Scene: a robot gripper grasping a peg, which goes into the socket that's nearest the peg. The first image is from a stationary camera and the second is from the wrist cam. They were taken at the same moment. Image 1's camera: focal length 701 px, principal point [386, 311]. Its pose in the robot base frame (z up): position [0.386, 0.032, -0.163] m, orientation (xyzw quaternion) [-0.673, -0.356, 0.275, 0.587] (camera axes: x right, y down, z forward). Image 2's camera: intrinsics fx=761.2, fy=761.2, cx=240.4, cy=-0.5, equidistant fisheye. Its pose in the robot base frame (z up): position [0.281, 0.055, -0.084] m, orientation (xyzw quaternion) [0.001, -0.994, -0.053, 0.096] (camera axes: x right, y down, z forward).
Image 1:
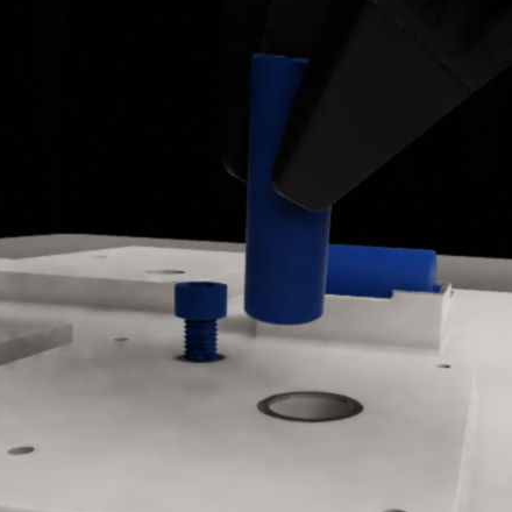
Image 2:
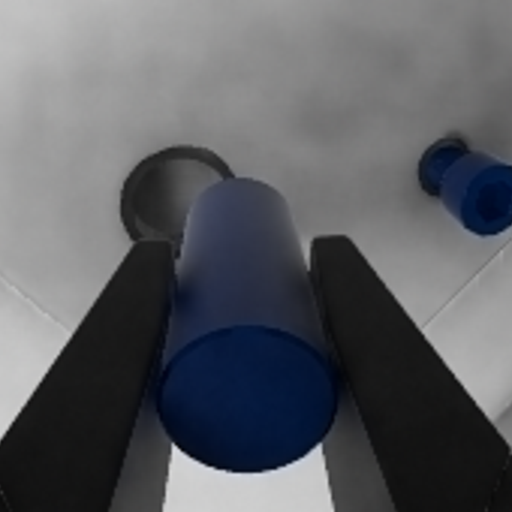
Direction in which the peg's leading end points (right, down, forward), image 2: [-0.01, -0.04, 1.00]
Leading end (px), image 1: [283, 311]
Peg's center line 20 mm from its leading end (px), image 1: [288, 215]
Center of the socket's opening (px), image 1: [311, 405]
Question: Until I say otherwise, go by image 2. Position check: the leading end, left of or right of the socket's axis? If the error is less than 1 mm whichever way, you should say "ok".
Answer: Right
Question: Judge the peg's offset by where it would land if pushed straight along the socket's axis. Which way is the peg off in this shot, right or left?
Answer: It's off to the right.
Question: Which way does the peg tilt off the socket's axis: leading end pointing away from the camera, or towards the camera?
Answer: Away
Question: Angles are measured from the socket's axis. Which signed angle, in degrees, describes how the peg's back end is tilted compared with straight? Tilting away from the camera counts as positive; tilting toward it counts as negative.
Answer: -7°
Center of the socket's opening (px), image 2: [181, 205]
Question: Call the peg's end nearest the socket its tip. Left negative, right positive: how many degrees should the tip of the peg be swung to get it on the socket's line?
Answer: -8°
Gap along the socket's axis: 1.86 cm
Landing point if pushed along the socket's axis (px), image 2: [219, 186]
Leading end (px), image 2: [240, 228]
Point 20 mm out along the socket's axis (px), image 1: [314, 308]
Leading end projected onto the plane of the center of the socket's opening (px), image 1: [281, 399]
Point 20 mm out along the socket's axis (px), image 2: [197, 254]
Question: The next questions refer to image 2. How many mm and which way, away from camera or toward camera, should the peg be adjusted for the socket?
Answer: 0.7 mm away from the camera.
